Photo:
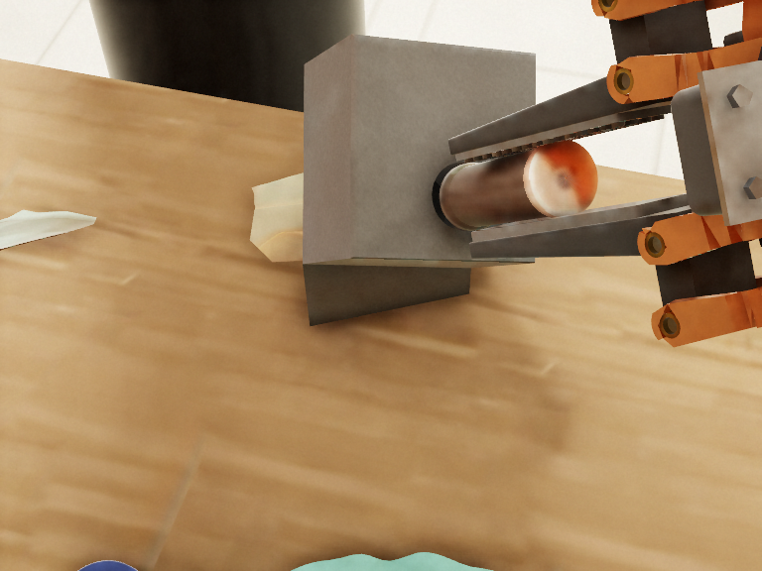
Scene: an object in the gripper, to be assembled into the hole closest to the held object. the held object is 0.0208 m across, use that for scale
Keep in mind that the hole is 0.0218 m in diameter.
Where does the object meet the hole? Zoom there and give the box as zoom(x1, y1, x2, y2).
zoom(410, 130, 630, 350)
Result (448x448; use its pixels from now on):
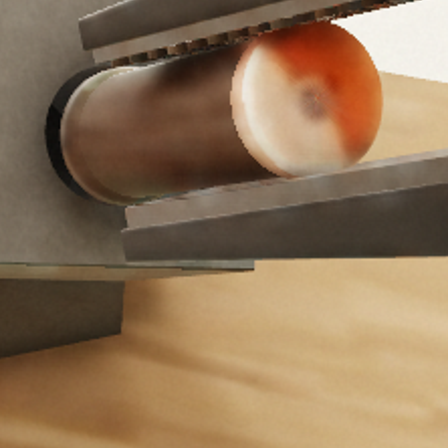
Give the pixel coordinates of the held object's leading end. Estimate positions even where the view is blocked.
(120, 137)
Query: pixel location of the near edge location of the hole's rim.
(46, 148)
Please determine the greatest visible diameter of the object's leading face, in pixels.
136 px
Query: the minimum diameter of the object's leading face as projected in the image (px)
122 px
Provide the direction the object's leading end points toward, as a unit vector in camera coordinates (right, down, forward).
[-0.36, 0.01, 0.93]
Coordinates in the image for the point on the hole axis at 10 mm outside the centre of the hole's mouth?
(137, 129)
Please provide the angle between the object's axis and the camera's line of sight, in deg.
26 deg
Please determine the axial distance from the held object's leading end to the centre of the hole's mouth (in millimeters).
6 mm
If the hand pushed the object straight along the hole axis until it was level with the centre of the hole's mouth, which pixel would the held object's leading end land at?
(101, 141)
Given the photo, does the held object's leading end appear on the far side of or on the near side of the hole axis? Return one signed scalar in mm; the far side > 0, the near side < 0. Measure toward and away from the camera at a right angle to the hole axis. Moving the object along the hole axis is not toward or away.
-1
